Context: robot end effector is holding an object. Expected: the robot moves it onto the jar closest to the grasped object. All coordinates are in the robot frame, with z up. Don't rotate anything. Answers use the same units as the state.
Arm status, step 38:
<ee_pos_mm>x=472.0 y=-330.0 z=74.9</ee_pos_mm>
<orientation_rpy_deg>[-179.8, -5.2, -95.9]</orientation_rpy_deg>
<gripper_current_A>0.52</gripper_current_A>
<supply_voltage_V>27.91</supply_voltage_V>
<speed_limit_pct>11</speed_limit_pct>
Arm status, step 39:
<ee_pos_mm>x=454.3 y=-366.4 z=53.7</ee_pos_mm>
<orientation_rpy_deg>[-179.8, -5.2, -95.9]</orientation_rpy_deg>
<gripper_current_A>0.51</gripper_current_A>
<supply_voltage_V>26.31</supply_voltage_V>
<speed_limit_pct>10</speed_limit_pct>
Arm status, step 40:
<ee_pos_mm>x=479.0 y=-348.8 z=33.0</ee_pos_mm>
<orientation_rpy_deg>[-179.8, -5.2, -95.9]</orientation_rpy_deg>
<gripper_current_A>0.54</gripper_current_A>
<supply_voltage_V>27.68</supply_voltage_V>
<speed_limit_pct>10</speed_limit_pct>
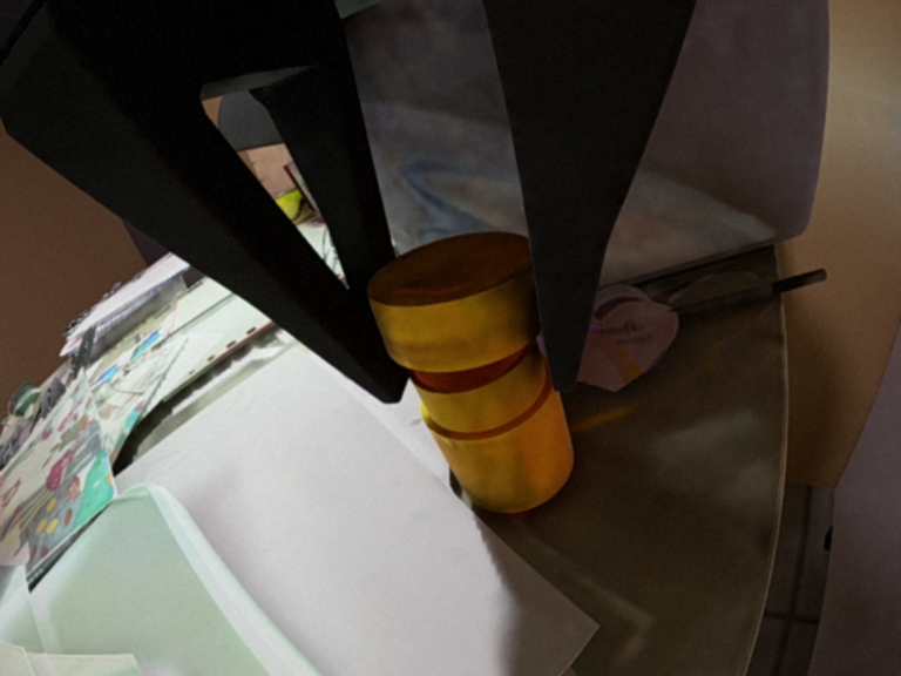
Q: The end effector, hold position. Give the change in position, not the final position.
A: x=0.0 y=0.0 z=0.0
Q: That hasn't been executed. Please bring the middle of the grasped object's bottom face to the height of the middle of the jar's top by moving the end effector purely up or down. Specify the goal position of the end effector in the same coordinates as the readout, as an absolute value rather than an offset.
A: x=479.0 y=-348.8 z=26.3
